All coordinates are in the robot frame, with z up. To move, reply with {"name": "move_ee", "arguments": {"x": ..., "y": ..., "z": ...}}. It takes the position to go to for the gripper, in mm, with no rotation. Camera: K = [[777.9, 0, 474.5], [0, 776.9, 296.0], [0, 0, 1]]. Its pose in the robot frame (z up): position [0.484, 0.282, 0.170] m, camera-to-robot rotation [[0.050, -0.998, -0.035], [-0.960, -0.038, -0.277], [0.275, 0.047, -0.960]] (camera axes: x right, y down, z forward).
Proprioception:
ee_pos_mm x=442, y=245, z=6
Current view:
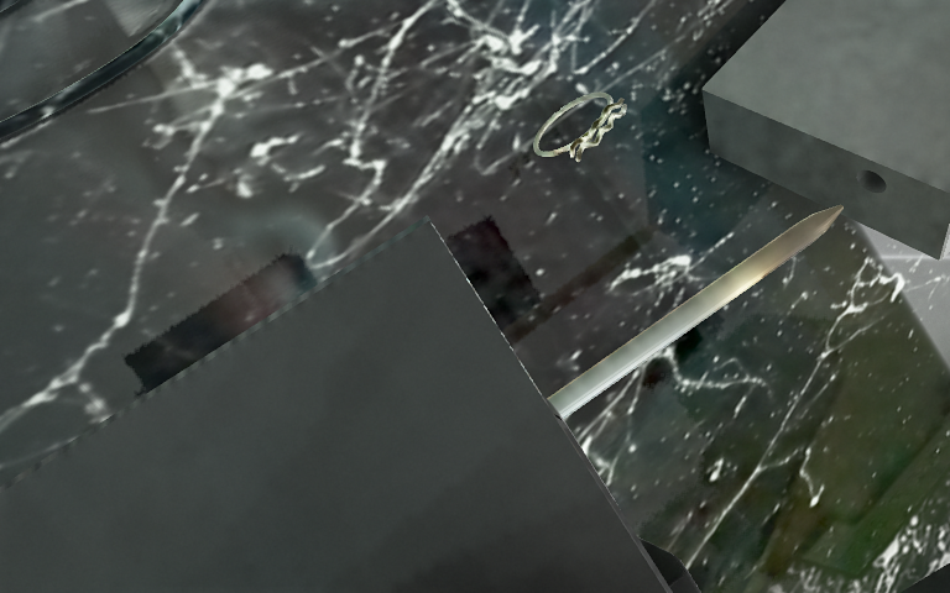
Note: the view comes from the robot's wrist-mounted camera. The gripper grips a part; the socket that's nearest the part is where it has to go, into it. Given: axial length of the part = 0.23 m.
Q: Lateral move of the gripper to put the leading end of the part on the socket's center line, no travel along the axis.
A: {"name": "move_ee", "arguments": {"x": 443, "y": 246, "z": 11}}
